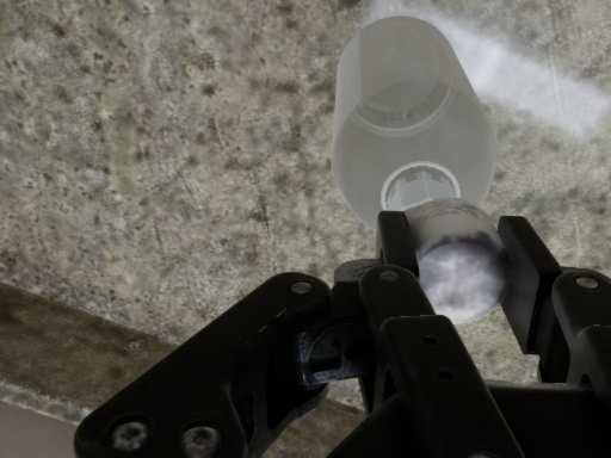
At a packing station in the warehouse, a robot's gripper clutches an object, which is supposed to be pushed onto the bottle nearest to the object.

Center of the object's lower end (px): (445, 242)
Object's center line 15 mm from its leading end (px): (453, 268)
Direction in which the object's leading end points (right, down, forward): [0.06, -0.43, 0.90]
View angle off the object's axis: 28 deg
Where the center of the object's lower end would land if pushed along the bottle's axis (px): (438, 212)
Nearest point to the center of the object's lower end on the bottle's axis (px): (432, 261)
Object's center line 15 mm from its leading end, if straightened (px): (452, 273)
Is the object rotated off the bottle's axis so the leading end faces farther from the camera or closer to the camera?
Farther
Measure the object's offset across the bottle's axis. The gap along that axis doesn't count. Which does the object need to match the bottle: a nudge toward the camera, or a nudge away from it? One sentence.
It needs a nudge away from the camera.
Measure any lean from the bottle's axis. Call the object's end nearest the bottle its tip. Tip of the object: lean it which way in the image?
Right
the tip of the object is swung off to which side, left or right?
left
